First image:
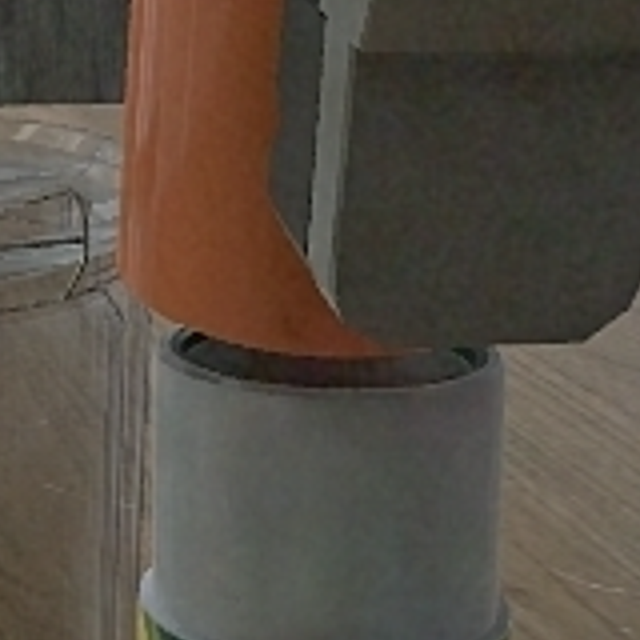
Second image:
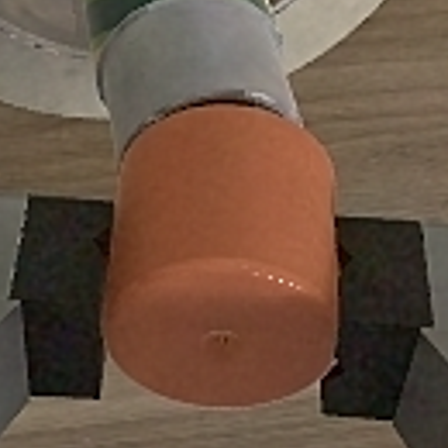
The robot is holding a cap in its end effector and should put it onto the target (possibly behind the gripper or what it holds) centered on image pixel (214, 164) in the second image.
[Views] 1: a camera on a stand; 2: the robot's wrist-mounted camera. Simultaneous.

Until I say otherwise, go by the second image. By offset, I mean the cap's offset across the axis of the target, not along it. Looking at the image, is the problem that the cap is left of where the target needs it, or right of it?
It's right of it.

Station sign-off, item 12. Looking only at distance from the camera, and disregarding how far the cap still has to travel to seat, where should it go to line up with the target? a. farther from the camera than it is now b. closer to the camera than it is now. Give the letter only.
a

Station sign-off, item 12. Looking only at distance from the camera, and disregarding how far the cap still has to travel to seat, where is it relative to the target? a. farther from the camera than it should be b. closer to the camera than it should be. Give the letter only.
b

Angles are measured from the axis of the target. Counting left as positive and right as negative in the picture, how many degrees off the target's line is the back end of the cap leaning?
12°
